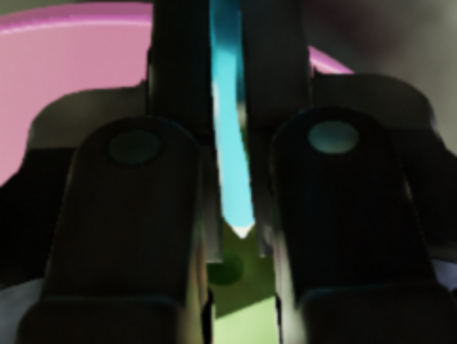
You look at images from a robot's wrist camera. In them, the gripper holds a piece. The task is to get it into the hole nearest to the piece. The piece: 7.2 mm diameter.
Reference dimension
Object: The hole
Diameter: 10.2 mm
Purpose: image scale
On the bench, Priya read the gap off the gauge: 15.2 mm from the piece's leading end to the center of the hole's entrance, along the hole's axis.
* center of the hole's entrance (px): (221, 267)
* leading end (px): (242, 235)
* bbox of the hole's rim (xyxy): [198, 248, 244, 285]
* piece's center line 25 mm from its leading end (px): (240, 190)
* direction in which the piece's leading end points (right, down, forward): [-0.02, 0.39, 0.92]
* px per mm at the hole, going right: 4.5
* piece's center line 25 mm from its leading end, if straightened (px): (259, 157)
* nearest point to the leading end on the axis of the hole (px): (229, 225)
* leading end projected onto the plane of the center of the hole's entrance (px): (233, 277)

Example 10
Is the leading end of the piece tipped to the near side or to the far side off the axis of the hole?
far side

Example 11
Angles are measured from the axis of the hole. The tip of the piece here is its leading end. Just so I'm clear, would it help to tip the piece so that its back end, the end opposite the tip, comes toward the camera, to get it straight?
No

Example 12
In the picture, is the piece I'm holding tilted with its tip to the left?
No

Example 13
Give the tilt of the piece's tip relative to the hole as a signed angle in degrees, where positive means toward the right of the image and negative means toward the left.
+5°

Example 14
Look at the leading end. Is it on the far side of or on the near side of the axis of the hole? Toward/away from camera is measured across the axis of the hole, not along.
near side

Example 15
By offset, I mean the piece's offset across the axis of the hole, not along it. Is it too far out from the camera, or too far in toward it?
Too far in toward the camera, 2.1 mm.

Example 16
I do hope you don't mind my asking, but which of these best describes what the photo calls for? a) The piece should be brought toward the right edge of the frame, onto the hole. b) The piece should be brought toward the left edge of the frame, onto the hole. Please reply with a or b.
b

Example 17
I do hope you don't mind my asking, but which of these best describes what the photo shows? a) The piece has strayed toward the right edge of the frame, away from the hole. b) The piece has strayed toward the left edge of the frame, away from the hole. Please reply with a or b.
a
